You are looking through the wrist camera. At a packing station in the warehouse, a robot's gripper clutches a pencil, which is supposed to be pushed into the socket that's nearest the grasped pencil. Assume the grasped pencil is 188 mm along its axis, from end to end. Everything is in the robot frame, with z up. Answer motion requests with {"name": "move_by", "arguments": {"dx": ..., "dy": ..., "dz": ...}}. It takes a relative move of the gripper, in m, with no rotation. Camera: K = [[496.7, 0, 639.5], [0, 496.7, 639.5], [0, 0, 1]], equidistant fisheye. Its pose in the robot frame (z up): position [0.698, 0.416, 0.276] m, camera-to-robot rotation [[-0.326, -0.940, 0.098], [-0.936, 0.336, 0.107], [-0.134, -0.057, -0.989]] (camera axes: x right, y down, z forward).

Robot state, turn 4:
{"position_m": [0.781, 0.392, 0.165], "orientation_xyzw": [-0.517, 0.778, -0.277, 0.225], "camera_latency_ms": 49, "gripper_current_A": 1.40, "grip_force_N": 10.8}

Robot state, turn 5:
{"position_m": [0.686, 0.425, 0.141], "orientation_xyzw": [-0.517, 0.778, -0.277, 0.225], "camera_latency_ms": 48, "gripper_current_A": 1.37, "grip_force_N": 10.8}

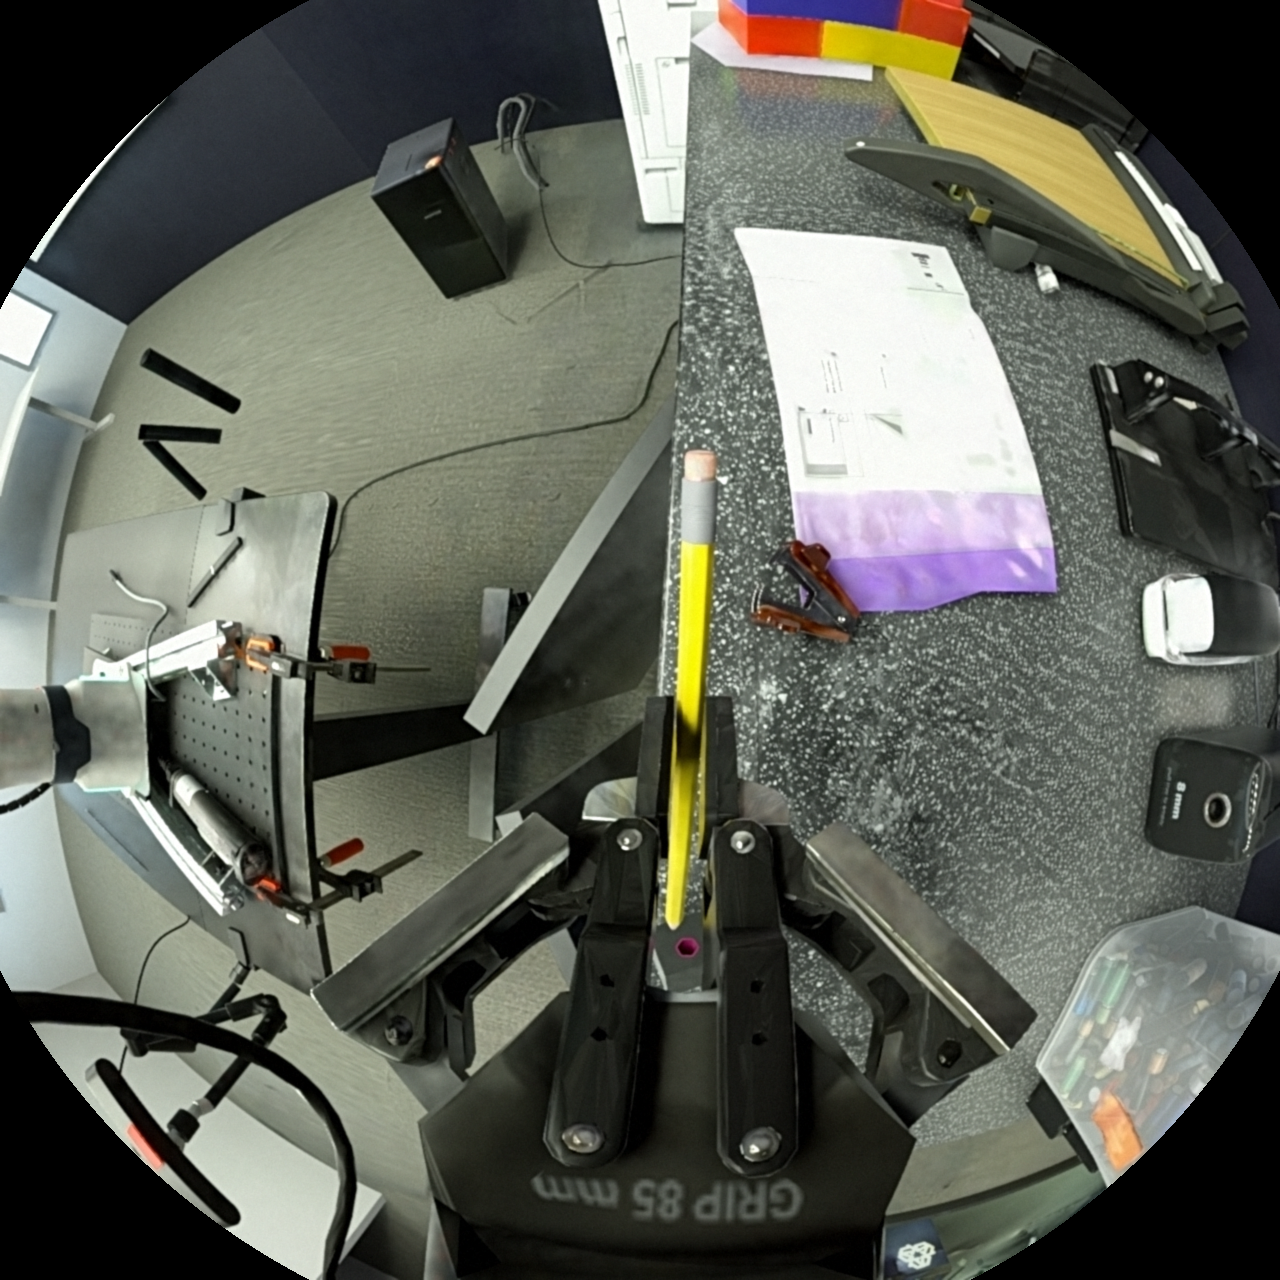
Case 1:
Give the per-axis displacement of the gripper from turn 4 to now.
[-0.095, 0.033, -0.024]

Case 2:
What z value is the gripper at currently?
0.141

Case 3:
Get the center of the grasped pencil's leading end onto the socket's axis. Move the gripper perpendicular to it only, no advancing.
{"name": "move_by", "arguments": {"dx": 0.001, "dy": -0.006, "dz": -0.004}}
